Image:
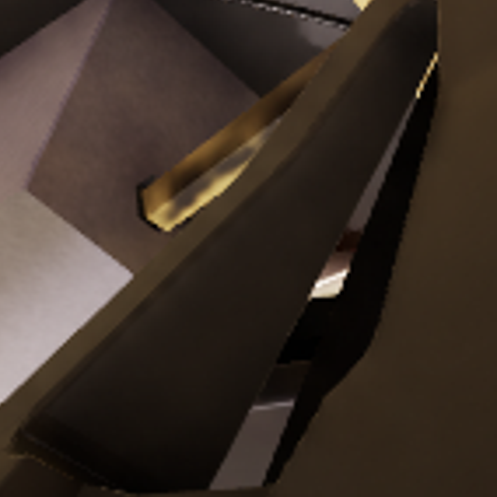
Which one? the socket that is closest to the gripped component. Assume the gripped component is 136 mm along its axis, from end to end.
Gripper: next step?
Swing the gripped component's rear end 7° down in the image and 3° away from the camera, pivoting on its leading end. Move the gripped component 0.7 mm up in the image and 0.8 mm away from the camera. Then slide it straight in.
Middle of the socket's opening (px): (155,203)
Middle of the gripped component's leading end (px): (161,205)
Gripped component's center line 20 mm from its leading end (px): (253,136)
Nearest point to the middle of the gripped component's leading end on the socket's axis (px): (163,199)
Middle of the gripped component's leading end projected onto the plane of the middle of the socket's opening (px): (154,209)
